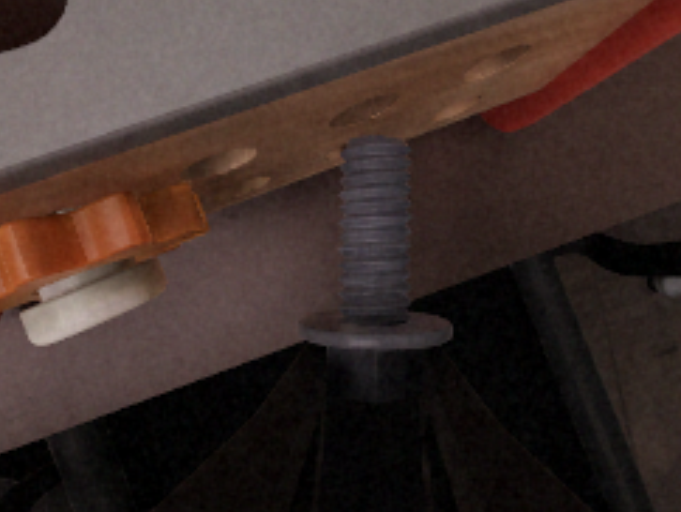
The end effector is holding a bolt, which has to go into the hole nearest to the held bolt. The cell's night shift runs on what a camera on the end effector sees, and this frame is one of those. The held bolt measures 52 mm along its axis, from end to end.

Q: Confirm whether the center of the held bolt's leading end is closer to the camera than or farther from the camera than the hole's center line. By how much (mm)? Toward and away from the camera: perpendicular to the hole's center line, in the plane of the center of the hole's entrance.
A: Unclear from this view: somewhere between 12.0 mm closer and 1.0 mm closer. A closer look or another angle would help.

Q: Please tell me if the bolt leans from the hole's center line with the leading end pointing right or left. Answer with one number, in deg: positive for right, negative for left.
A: 23

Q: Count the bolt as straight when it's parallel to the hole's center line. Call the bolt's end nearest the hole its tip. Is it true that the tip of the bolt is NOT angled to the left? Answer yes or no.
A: yes

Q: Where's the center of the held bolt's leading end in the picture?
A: (378, 141)

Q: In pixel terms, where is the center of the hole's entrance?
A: (364, 111)

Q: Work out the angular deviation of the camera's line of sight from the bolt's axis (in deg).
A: 78°

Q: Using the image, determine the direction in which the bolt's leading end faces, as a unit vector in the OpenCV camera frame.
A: [0.02, -0.99, 0.13]

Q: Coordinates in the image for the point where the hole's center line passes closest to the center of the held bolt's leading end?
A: (378, 145)

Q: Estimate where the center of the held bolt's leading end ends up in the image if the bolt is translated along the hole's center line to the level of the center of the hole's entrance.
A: (363, 107)
